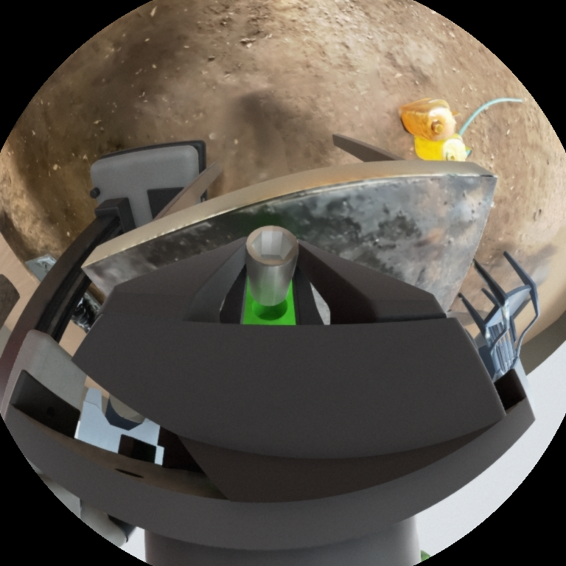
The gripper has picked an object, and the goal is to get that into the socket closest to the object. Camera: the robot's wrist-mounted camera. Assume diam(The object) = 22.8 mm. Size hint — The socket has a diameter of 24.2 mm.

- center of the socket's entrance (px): (269, 305)
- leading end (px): (268, 288)
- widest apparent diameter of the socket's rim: 36 px
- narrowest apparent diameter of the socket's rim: 28 px
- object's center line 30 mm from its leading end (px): (271, 255)
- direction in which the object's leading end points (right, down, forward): [-0.09, 0.51, 0.85]
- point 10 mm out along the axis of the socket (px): (269, 295)
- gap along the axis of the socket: 25 mm
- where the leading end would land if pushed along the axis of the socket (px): (269, 315)
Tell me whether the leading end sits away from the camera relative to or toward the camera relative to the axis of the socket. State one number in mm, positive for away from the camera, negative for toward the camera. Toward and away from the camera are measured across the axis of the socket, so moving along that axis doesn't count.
-8
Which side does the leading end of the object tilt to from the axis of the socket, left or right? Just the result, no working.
left
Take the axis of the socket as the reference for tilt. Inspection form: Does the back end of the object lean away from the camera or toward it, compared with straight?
The back end leans 14° toward the camera.
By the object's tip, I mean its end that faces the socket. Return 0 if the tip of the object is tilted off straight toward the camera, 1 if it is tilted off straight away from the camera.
1
